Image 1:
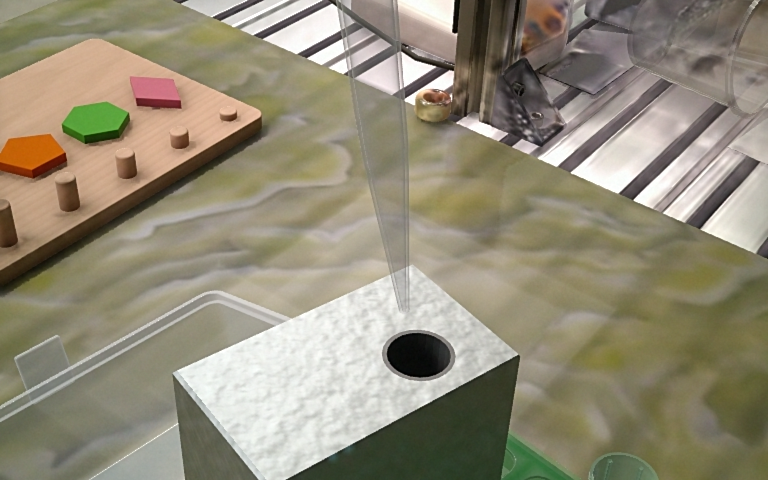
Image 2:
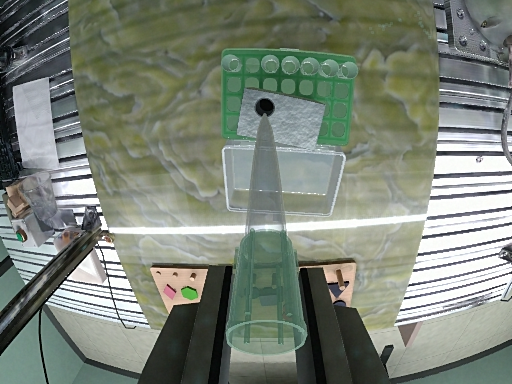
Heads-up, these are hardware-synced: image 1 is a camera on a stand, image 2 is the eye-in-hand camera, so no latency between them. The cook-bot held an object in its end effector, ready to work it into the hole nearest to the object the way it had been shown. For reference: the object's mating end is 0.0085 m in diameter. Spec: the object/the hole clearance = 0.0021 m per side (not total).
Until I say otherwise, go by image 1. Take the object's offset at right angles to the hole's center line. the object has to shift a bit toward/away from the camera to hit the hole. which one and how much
toward, 1.9 mm
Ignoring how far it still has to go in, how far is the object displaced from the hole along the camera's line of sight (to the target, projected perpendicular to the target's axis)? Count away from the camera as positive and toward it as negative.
+1.9 mm
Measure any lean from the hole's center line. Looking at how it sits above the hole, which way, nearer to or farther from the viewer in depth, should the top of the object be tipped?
Toward the viewer
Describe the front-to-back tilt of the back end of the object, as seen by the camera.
Leaning away from the camera
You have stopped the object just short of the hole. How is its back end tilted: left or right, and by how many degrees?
Left, 8°
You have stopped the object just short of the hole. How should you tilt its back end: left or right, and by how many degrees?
Right, 8°
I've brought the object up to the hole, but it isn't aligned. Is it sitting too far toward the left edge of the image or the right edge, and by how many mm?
The left edge, 3.4 mm
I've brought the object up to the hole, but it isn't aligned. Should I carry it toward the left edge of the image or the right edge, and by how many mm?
The right edge, 3.4 mm
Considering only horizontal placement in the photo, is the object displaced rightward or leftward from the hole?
It's displaced leftward.
